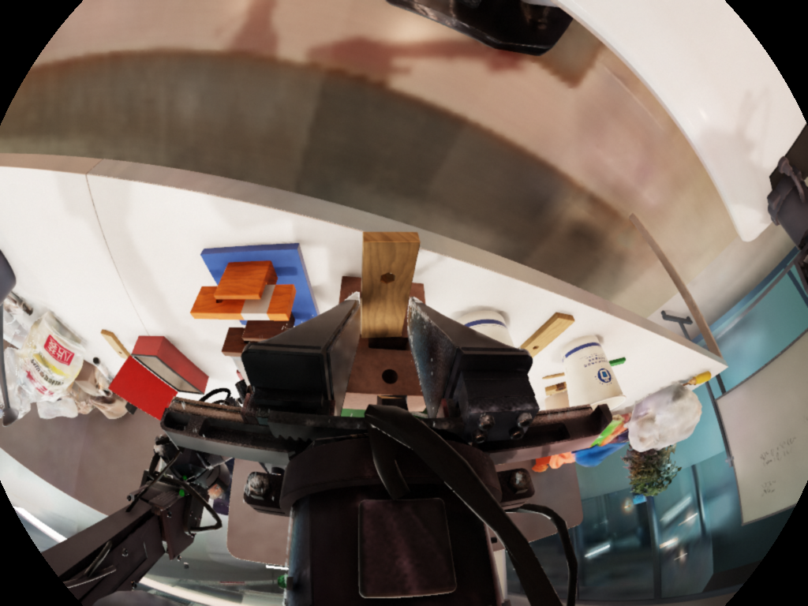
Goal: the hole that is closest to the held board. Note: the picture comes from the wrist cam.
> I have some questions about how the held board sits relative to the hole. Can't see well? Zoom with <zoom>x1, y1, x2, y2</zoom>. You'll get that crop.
<zoom>300, 220, 480, 400</zoom>
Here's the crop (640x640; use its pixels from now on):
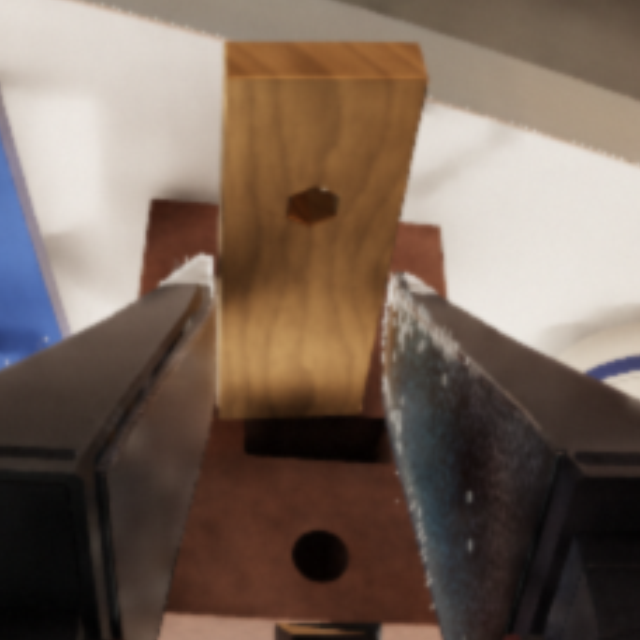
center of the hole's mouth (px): x=319, y=436
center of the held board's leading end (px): x=288, y=400
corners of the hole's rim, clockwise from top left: x=245, y=408, x=391, y=418, x=393, y=464, x=244, y=455
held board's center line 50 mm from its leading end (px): x=307, y=215
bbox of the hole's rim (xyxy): [244, 408, 393, 464]
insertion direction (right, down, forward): [-0.18, 0.61, 0.77]
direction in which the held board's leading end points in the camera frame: [-0.12, 0.62, 0.78]
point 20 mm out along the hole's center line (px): x=335, y=378
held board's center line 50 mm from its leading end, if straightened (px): x=329, y=219
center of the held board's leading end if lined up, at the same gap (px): x=325, y=413

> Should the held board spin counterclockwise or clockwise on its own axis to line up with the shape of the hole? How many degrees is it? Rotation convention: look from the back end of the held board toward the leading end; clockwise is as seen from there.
clockwise, 5°

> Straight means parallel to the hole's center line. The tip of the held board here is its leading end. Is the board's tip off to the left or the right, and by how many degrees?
The right, 4°
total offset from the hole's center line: 7.4 mm
